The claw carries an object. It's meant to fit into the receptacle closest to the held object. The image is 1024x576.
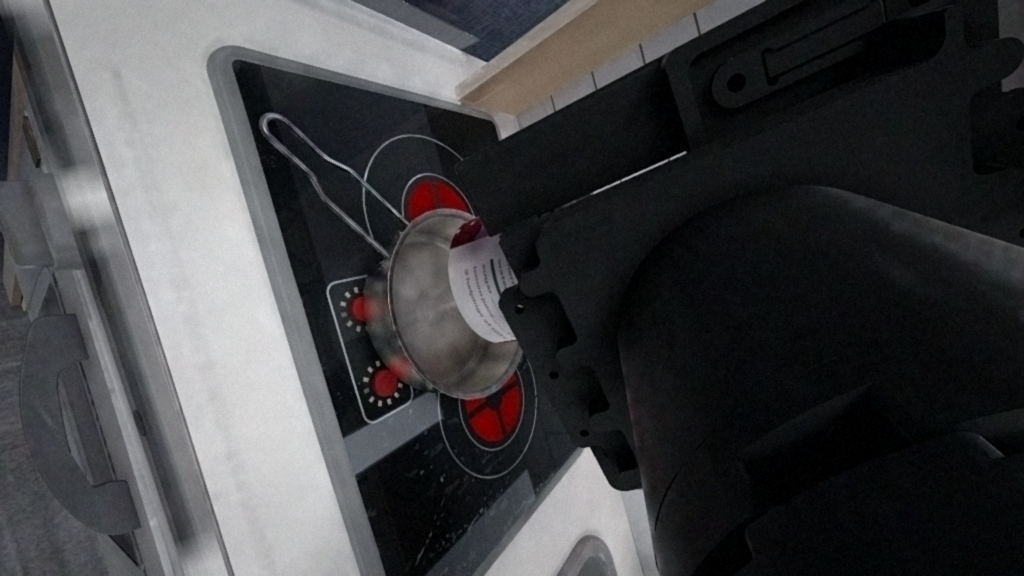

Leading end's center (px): x=494, y=279
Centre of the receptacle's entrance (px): x=470, y=300
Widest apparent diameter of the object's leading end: 128 px
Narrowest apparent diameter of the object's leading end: 79 px
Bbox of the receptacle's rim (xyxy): [392, 212, 524, 393]
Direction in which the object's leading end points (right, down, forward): [-0.79, 0.19, 0.58]
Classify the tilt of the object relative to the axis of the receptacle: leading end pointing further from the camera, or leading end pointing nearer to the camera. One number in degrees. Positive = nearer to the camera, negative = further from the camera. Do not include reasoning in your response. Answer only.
0.9
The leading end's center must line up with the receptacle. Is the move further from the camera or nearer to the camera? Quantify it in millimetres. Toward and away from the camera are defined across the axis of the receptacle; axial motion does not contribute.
4.4 mm nearer
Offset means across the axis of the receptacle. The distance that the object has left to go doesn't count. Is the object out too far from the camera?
Yes
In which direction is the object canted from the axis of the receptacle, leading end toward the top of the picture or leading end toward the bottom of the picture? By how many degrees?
0.6° up
